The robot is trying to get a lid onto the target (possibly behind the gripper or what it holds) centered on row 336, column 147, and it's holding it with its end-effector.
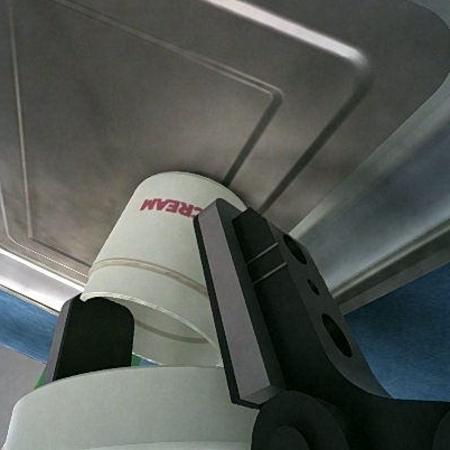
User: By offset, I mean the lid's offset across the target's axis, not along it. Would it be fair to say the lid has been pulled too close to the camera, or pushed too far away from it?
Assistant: pulled
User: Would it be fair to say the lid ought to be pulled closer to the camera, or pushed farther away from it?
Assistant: pushed
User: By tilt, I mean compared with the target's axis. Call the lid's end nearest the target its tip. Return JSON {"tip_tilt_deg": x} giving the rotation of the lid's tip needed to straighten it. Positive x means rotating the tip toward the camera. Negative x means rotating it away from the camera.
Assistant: {"tip_tilt_deg": 5}
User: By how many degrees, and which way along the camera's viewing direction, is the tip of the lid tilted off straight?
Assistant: 5° away from the camera
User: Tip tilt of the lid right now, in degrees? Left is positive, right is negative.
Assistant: +21°
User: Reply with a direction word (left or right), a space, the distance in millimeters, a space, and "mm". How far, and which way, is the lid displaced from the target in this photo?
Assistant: right 8 mm
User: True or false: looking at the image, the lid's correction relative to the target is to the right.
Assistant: False
